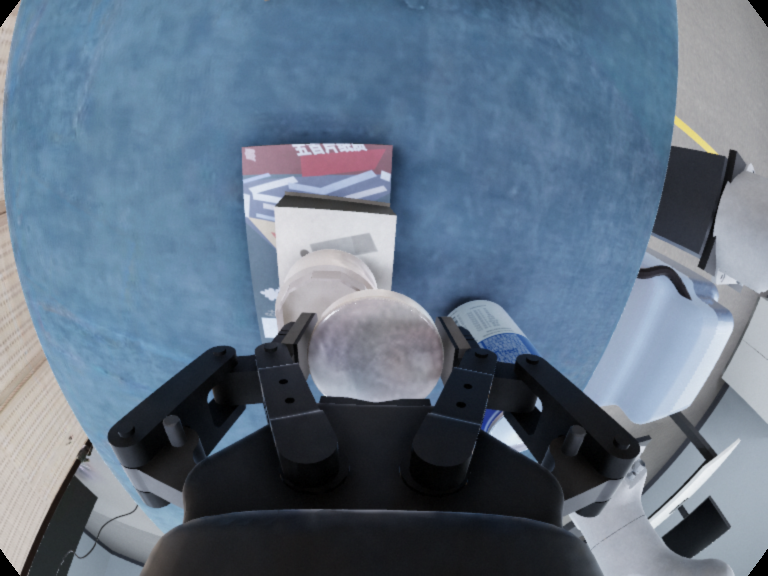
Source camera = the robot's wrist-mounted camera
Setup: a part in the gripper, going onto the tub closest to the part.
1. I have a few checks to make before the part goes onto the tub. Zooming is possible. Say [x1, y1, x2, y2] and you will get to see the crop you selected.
[220, 200, 550, 530]
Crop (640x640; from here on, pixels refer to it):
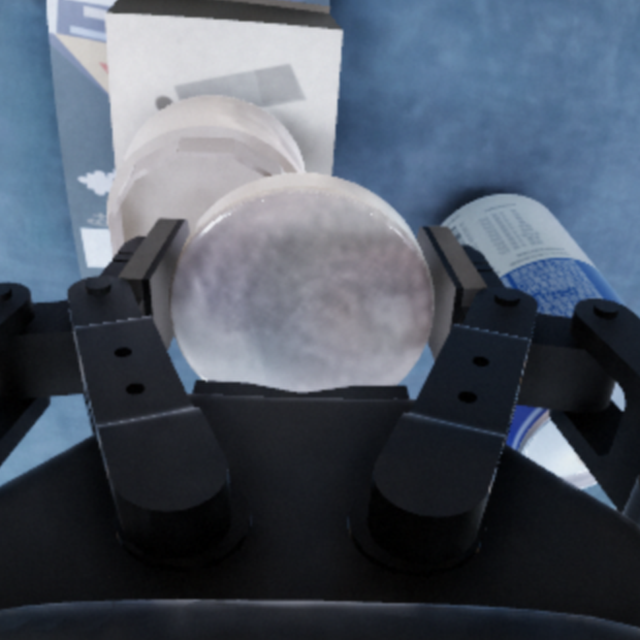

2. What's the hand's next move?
Swing the part's tail end 5 degrees to the right and 9 degrees away from the viewer, pivoting on its leading end. Move the part 23.2 mm to the left and 1.8 mm toward the viewer. Then slide it straight on.

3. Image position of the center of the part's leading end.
(301, 291)

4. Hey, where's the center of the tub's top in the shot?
(206, 243)

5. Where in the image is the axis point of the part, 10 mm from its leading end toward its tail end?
(301, 311)

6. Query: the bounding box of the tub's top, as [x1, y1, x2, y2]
[107, 151, 305, 321]

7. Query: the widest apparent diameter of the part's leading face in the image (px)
247 px

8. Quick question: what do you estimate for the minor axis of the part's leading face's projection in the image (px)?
219 px

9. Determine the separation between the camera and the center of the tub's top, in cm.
16.0 cm

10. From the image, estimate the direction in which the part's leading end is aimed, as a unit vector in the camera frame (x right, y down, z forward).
[-0.01, -0.28, 0.96]

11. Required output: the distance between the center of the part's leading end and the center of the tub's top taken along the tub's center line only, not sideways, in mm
18.5 mm

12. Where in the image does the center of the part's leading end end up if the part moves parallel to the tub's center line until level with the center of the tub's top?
(296, 248)

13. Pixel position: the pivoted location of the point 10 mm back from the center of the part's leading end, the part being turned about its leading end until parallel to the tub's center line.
(305, 317)

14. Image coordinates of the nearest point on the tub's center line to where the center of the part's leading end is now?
(201, 285)
